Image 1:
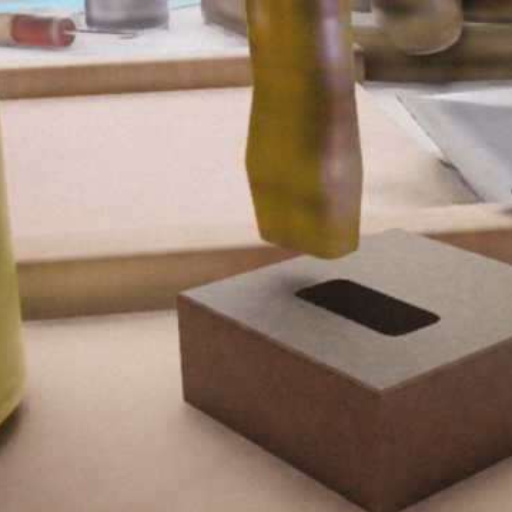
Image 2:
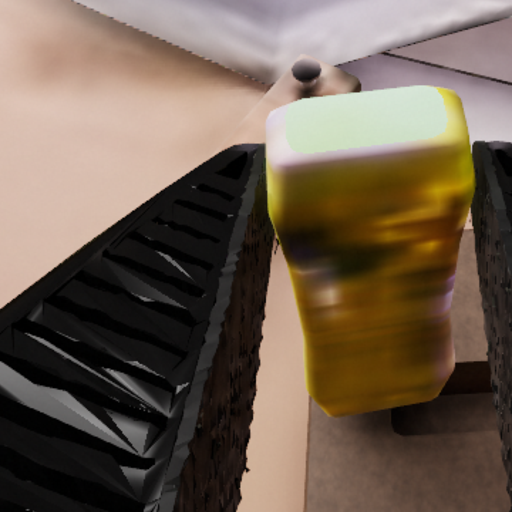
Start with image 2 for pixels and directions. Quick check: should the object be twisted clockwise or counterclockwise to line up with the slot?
clockwise

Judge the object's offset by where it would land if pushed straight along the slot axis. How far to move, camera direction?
2 mm away from the camera.

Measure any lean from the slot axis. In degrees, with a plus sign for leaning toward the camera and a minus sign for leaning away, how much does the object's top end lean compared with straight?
+4°

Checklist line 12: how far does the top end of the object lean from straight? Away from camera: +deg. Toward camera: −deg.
-4°

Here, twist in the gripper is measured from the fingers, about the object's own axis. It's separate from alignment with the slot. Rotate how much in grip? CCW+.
-7°

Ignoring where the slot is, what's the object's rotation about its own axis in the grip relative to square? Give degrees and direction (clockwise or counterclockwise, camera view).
7° counterclockwise

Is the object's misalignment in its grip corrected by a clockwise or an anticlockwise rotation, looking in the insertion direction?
Clockwise

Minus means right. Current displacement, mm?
17 mm

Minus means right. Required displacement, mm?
-17 mm
